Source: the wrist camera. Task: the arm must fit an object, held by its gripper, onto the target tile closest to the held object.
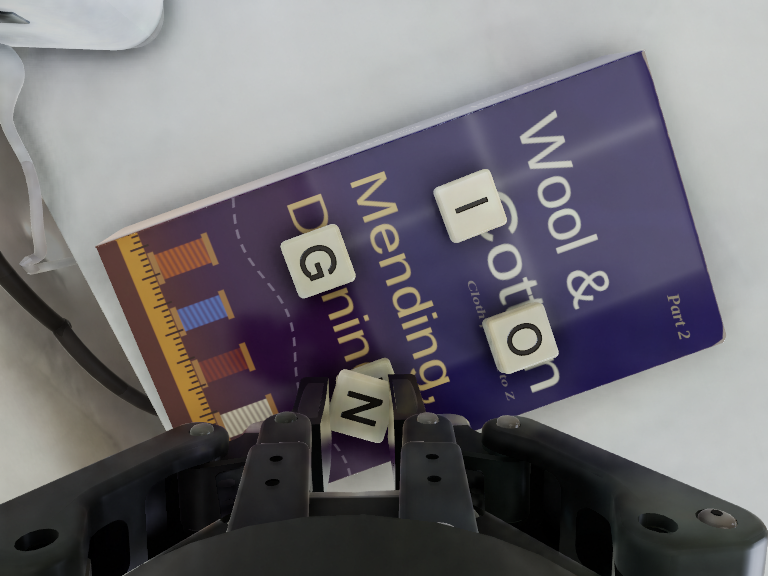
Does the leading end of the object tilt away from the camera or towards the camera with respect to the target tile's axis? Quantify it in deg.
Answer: towards, 1°

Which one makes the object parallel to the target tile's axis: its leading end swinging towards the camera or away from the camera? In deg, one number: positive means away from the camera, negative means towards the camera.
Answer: 1

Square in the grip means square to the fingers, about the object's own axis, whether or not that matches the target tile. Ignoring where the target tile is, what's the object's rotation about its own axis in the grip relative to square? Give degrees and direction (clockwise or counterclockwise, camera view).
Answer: 18° clockwise

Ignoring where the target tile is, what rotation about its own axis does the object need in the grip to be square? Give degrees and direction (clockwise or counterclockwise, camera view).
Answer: 18° counterclockwise

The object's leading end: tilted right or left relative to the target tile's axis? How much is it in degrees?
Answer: 0°

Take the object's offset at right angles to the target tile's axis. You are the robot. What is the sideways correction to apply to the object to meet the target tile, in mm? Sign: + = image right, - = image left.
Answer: +3.3 mm

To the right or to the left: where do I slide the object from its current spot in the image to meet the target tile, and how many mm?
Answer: To the right, 3.3 mm
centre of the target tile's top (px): (371, 395)
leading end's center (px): (361, 404)
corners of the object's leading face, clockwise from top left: (341, 367), (399, 384), (381, 439), (323, 423)
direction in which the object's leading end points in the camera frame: [-0.04, -0.14, 0.99]
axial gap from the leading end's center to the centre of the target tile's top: 10.0 mm
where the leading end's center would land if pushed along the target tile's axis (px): (361, 394)
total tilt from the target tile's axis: 1°
